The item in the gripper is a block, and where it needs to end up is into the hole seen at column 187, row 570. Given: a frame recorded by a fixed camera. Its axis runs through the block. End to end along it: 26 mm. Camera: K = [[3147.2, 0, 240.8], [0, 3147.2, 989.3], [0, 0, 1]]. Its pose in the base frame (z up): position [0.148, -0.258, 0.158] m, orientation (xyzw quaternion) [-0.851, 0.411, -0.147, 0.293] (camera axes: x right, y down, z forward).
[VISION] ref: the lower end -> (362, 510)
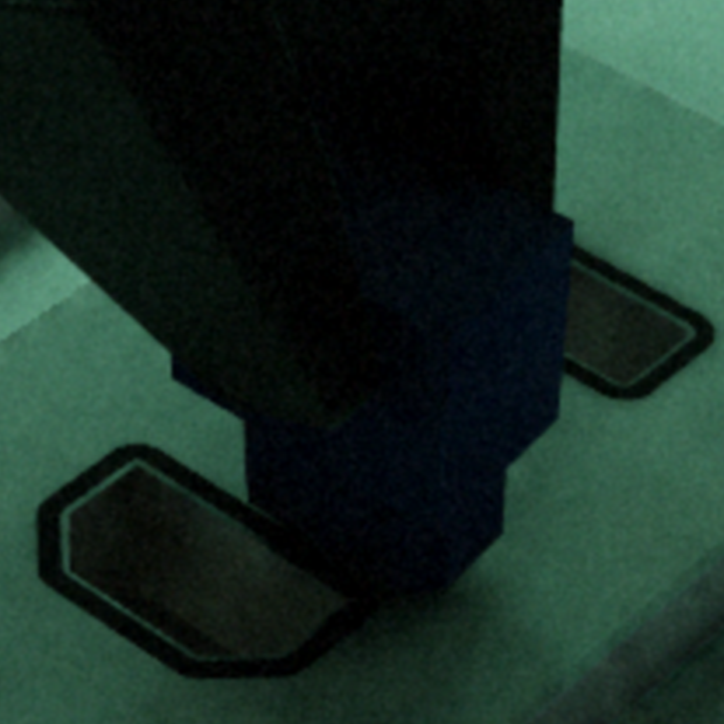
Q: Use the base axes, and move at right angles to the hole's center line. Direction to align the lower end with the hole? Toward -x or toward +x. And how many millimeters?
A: 9 mm -x
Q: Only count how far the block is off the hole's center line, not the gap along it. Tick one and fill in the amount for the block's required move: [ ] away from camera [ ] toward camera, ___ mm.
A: Toward camera, 3 mm
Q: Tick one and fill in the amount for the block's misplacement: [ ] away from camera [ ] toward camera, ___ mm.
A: Away from camera, 3 mm
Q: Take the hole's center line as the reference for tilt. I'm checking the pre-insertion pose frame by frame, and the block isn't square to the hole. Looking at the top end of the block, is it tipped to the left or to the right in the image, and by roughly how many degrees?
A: To the left, about 2°
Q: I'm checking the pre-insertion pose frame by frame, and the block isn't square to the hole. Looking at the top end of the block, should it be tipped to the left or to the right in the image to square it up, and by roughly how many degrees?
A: To the right, about 2°
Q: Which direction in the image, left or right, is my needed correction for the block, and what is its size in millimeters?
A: Left, 11 mm
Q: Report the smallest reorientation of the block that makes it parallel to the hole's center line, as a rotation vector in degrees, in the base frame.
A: [-1, 5, 0]
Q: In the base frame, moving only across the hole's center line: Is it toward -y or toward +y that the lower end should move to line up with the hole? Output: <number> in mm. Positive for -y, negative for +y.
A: -7
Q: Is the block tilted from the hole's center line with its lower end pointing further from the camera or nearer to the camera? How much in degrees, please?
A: 5° further
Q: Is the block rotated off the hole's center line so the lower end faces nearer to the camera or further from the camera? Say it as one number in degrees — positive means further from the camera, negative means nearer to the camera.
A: 5
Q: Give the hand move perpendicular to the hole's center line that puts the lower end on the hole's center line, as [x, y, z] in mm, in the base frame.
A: [-9.3, 7.1, 0.0]
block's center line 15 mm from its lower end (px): (364, 342)
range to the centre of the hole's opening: 20.5 cm
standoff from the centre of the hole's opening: 3 mm
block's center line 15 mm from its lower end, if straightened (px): (372, 328)
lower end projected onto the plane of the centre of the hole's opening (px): (361, 539)
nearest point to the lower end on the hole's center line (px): (187, 541)
